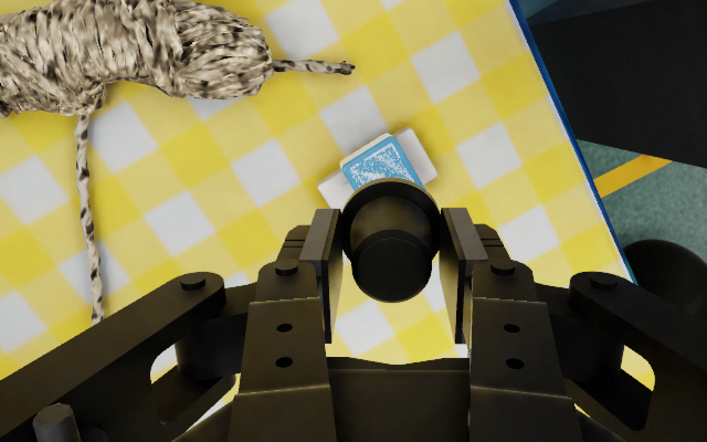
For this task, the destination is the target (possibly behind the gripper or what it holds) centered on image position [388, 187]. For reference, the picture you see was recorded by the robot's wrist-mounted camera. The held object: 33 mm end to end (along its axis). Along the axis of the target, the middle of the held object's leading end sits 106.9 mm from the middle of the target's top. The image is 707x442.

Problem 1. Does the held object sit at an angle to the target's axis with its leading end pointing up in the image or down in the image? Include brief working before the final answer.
Leading end at (390, 224)
30 mm back along its center line: (391, 264)
If it were straight, that would be at (410, 255)
The difference has a component of 8.7 px down in the image
At about 3.72 px/mm, that's 8.7 / 3.72 = 2.3 mm
Its tail end leans asin(2.3 / 30) = 4° that way, so its leading end points up in the image
Final answer: Up
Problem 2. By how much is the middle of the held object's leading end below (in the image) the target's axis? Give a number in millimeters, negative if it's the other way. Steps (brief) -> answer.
Leading end at (390, 224), target at (388, 187)
Gap along the axis ≈ 106.9 mm
Pushed straight on, it lands at (354, 168)
Its miss has a component of 19.5 px up in the image
Scale that way ≈ 1.98 px/mm
Offset = 19.5 / 1.98 = 9.8 mm
Final answer: -9.8
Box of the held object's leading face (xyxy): [340, 176, 441, 270]
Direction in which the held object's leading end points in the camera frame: [0.05, -0.33, 0.94]
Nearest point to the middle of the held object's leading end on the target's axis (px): (444, 253)
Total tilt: 10°
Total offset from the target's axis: 19.9 mm
